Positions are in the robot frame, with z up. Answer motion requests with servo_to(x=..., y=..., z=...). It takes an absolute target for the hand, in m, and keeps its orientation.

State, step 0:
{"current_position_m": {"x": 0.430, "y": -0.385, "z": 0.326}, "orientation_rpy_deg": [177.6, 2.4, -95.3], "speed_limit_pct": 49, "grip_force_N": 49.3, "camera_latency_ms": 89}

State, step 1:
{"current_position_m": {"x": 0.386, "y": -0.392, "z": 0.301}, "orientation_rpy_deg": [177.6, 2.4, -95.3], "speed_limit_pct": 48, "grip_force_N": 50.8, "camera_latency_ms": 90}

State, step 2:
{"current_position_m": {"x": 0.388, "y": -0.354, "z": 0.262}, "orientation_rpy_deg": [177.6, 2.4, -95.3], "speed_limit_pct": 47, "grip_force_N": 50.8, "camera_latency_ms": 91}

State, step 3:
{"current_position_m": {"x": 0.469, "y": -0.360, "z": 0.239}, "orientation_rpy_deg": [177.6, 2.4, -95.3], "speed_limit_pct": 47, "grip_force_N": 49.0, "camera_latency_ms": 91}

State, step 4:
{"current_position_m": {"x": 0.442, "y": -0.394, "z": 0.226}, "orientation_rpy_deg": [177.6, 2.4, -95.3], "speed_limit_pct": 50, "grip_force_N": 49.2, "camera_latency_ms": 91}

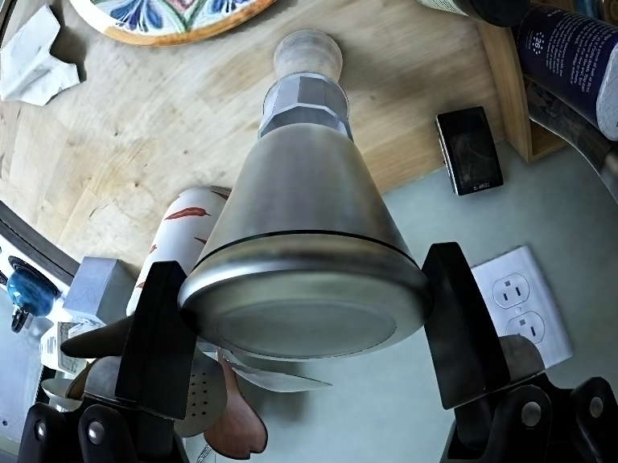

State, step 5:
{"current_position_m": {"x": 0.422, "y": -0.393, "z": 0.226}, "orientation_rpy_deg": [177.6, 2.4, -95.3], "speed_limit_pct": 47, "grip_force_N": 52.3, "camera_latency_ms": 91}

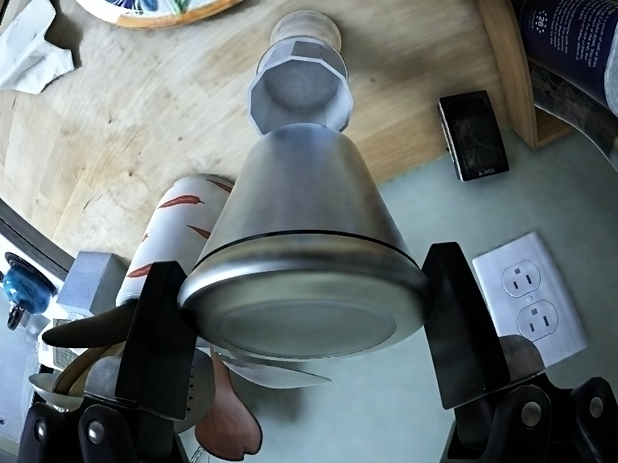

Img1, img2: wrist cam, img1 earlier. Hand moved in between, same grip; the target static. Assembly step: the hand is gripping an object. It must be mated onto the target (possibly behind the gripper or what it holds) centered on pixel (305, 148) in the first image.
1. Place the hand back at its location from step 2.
servo_to(x=0.388, y=-0.354, z=0.262)
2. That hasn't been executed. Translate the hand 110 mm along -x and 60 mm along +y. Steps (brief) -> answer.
Now at {"x": 0.422, "y": -0.393, "z": 0.226}
Move by {"x": -0.110, "y": 0.060, "z": 0.000}
x: 0.422 - 0.110 = 0.312
y: -0.393 + 0.060 = -0.333
z: 0.226 + 0.000 = 0.226
Final answer: servo_to(x=0.312, y=-0.333, z=0.226)
